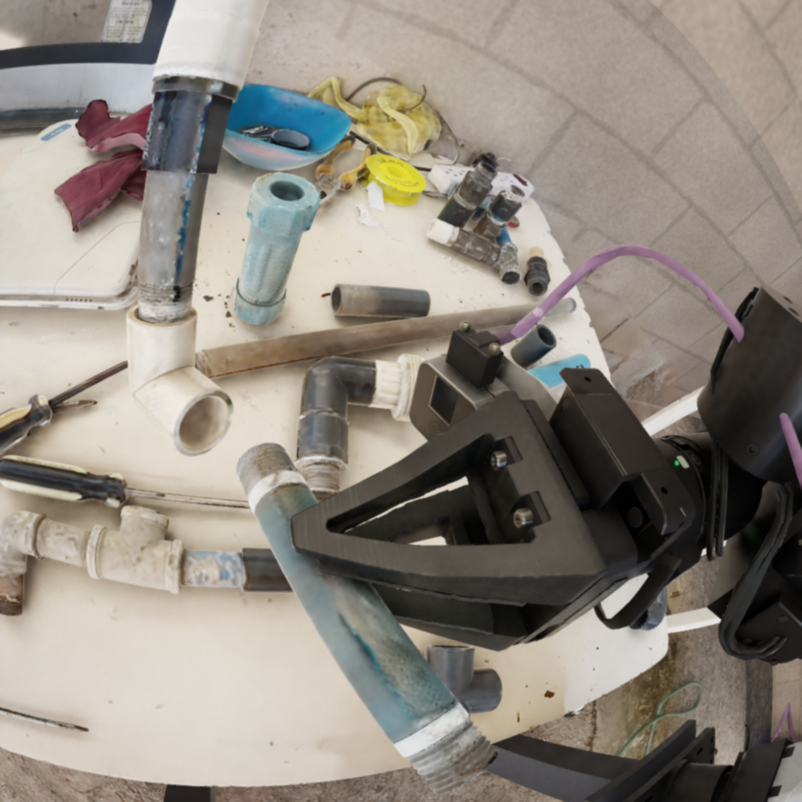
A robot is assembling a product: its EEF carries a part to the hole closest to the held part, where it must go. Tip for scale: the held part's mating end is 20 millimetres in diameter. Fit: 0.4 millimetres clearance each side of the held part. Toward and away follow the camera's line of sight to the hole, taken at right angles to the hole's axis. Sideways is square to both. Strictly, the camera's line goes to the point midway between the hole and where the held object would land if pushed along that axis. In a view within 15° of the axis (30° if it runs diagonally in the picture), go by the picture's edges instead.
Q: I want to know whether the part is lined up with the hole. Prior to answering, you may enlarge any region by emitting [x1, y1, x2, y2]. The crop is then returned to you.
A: [120, 340, 450, 670]
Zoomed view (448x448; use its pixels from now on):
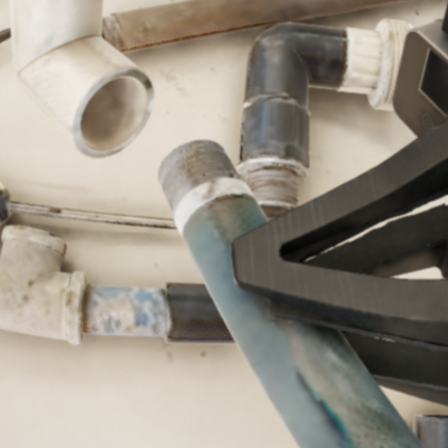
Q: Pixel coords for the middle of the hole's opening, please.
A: (114, 114)
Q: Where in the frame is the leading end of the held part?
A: (191, 166)
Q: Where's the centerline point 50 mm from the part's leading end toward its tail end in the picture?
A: (278, 322)
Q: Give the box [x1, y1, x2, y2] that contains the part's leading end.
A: [157, 138, 225, 191]
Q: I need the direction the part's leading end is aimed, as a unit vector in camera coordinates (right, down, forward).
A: [-0.56, -0.61, 0.56]
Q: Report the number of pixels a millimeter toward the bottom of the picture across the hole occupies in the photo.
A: 3.8
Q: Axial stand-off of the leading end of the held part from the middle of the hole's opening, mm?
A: 18 mm
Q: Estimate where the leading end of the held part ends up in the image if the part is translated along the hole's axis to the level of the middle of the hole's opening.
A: (151, 133)
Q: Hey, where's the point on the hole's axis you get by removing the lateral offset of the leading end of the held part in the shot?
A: (155, 150)
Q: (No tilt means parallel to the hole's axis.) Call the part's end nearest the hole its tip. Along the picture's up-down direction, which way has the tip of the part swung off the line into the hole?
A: Upward
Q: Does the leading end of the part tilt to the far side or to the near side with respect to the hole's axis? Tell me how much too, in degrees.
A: Far side, 9°
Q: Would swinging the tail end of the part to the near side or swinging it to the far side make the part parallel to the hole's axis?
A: Far side
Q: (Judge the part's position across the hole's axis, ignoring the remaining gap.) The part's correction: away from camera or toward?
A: Toward the camera.
